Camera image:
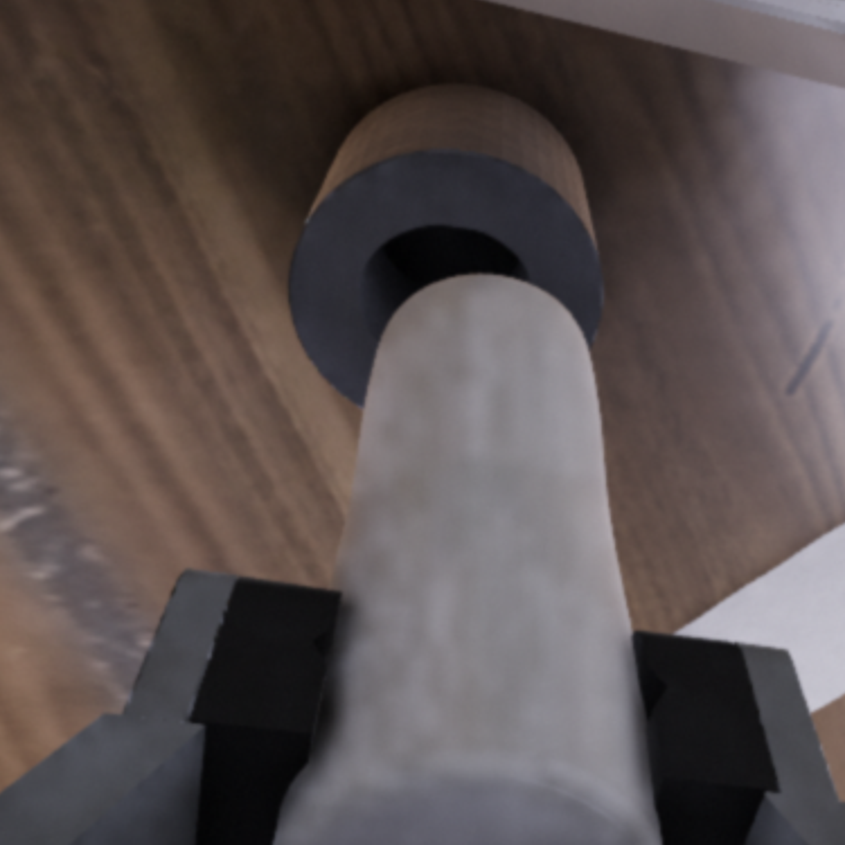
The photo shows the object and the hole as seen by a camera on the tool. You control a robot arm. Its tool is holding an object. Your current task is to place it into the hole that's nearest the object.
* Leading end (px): [484, 356]
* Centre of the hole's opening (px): [446, 299]
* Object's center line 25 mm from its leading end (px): [481, 461]

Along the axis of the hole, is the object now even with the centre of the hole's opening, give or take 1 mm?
No
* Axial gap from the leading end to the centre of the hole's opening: 34.6 mm
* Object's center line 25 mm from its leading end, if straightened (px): [481, 457]
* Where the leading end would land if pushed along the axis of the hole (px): [487, 259]

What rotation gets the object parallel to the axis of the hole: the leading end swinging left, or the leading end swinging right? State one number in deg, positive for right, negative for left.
0

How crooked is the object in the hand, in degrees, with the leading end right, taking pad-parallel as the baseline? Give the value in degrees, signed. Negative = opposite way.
0

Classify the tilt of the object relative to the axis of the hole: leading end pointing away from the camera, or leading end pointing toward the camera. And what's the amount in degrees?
Toward, 1°

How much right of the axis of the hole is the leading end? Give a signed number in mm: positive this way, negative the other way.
6.9

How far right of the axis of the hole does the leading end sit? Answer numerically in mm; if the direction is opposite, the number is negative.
6.9

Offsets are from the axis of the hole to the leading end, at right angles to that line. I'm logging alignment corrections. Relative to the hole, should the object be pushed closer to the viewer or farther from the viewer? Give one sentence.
It should be pushed farther from the viewer.

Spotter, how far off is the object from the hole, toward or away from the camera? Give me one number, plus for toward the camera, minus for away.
+8.8 mm
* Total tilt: 1°
